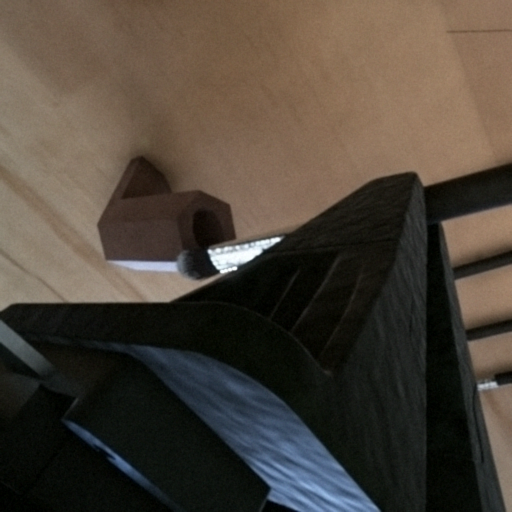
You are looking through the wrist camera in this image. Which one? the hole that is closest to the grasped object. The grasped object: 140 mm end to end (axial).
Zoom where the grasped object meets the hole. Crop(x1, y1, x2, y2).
crop(100, 140, 370, 410)
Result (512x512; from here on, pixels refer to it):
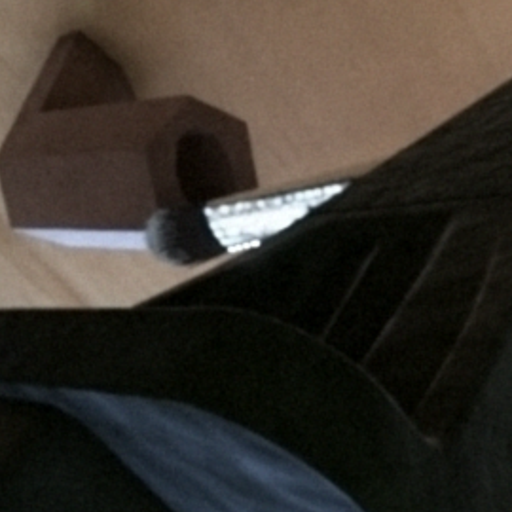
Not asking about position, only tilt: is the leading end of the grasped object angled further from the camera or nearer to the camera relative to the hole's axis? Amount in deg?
nearer, 6°
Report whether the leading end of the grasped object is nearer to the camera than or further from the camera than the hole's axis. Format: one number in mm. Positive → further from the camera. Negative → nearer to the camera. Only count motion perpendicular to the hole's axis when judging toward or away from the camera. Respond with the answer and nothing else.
-14.8
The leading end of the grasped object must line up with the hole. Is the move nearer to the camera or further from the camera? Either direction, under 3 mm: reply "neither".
further
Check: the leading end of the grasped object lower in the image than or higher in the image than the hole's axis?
lower
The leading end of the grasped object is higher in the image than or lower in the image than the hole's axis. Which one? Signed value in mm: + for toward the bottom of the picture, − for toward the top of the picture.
11.5
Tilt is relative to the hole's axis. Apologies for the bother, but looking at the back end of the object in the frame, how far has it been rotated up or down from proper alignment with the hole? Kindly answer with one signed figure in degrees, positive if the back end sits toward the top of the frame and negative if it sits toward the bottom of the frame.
+12°
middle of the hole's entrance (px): (206, 174)
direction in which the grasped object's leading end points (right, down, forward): [-0.78, 0.20, 0.60]
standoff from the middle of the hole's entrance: 3.8 mm
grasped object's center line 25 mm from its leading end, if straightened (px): (267, 251)
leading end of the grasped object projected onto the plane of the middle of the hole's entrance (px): (135, 246)
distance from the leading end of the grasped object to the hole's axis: 18.7 mm
